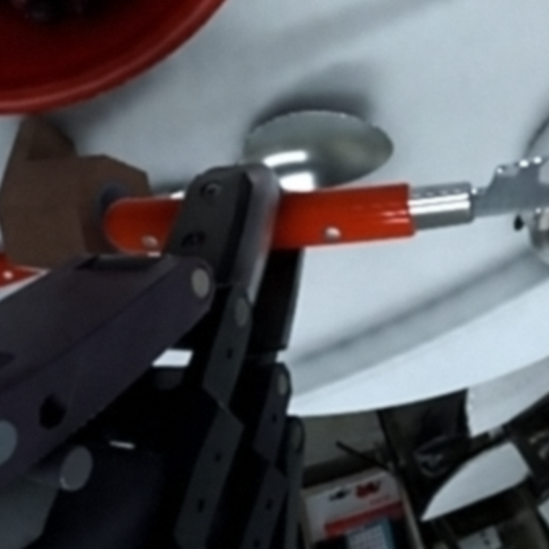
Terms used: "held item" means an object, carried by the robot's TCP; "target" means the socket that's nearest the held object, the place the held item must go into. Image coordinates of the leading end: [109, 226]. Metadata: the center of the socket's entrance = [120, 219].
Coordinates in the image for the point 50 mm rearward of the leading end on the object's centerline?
[269, 221]
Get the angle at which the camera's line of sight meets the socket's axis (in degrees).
51 deg
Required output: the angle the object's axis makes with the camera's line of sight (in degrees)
54 deg
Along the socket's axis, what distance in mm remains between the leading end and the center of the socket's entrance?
2.6 mm
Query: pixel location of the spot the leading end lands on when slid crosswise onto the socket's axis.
[127, 219]
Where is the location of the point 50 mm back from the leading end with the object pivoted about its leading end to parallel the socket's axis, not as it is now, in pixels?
[263, 222]
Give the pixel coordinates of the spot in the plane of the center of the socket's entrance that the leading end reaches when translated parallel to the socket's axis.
[102, 226]
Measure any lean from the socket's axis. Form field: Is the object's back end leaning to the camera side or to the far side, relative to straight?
The back end leans 4° to the far side.
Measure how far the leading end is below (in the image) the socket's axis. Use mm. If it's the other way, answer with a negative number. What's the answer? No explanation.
+2.2
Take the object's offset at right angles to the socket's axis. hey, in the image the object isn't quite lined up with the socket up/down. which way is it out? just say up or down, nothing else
down
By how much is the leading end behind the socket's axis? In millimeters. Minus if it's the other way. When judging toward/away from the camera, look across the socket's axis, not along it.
-8.7
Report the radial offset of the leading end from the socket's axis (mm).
9.0 mm
